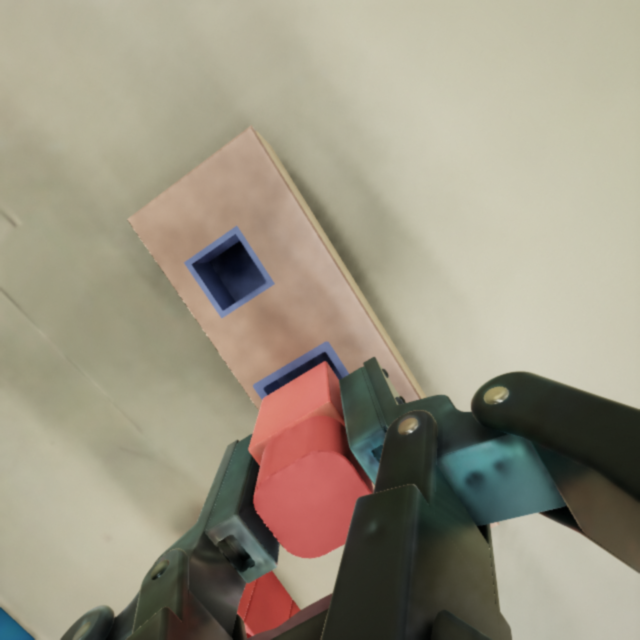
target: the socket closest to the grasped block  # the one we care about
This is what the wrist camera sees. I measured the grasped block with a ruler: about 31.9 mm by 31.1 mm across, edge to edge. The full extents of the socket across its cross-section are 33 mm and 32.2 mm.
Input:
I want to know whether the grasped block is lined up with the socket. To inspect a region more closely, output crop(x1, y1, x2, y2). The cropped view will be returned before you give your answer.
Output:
crop(210, 360, 440, 590)
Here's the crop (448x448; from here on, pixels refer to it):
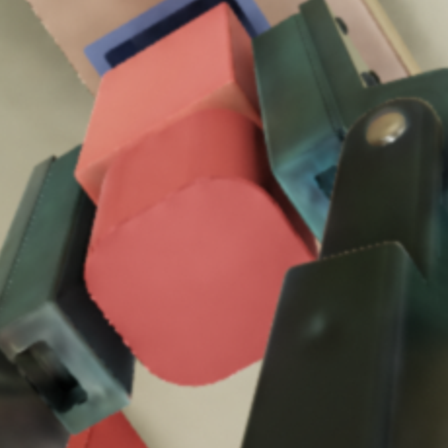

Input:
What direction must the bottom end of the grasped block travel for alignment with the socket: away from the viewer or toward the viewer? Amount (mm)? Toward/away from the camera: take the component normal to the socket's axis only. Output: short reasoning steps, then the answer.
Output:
Leading end at [203, 97], socket at [203, 80]
Gap along the axis ≈ 5.0 mm
Pushed straight in, it lands at [205, 87]
Its miss has a component of 5.7 px away from the viewer
Scale that way ≈ 4.21 px/mm
Offset = 5.7 / 4.21 = 1.4 mm
=> toward, 1.4 mm

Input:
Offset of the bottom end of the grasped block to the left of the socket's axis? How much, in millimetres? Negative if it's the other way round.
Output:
-1.0

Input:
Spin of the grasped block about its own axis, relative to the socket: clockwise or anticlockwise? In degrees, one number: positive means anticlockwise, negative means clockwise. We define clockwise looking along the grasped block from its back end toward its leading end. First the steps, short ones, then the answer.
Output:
Across its leading end, its midline runs from [142, 133] to [265, 60]
Matched to the socket, that would run from [142, 133] to [264, 60]
So it's rolled about 1° clockwise
=> -1

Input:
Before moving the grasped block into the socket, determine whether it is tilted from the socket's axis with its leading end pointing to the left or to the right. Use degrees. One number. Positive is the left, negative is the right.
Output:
7

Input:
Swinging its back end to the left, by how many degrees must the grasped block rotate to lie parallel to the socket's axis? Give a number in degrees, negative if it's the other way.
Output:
7

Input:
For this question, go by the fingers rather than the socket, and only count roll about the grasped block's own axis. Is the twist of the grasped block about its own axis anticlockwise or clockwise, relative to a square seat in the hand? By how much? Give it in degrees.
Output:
clockwise, 1°
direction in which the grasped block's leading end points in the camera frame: [-0.02, -0.22, 0.98]
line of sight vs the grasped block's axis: 26°
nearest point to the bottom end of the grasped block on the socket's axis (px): [200, 90]
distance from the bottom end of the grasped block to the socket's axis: 1.7 mm
